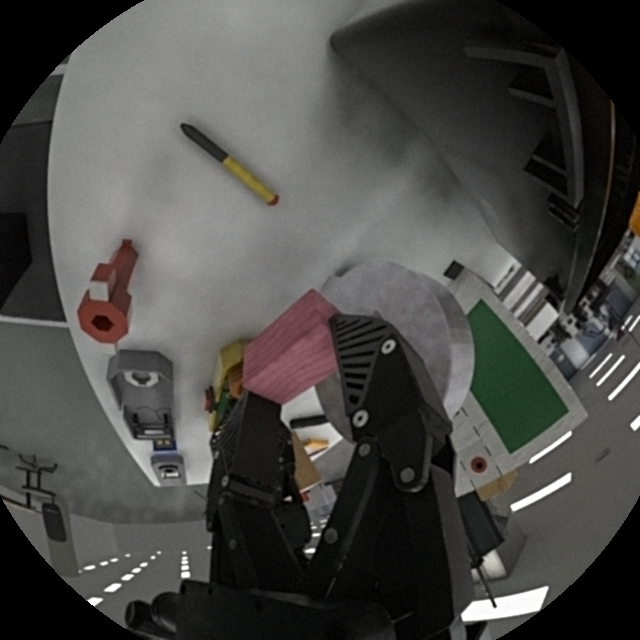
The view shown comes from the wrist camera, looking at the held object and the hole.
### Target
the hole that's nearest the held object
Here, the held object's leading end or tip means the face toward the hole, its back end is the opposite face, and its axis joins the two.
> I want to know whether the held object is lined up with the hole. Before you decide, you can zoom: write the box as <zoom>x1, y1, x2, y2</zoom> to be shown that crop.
<zoom>230, 250, 430, 450</zoom>
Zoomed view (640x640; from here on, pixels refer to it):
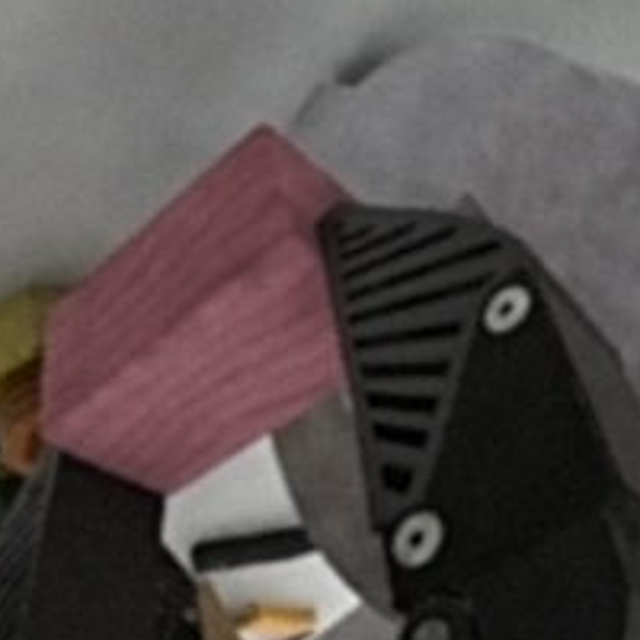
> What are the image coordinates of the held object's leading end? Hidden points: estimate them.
[273, 360]
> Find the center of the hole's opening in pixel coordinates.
[425, 344]
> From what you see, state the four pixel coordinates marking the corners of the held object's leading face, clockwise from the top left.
[161, 377], [375, 212], [424, 334], [172, 502]
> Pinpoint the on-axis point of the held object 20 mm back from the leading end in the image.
[201, 316]
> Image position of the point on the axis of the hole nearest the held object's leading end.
[276, 347]
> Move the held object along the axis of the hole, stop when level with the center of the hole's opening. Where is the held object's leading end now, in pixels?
[421, 355]
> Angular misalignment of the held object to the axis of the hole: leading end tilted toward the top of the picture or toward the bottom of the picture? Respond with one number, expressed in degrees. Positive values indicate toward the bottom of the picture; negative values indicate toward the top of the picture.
25
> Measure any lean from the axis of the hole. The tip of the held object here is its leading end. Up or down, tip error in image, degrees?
Down 25°
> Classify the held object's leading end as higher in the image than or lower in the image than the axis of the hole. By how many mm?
Lower, 2.6 mm
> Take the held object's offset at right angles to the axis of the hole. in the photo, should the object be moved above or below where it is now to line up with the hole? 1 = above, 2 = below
1
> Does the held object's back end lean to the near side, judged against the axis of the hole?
Yes
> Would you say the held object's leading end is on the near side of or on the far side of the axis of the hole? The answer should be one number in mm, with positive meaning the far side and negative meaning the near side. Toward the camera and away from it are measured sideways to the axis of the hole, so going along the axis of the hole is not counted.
1.4
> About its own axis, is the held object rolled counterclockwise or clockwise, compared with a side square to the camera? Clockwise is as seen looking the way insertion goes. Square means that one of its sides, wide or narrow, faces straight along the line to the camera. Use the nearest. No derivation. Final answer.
Clockwise
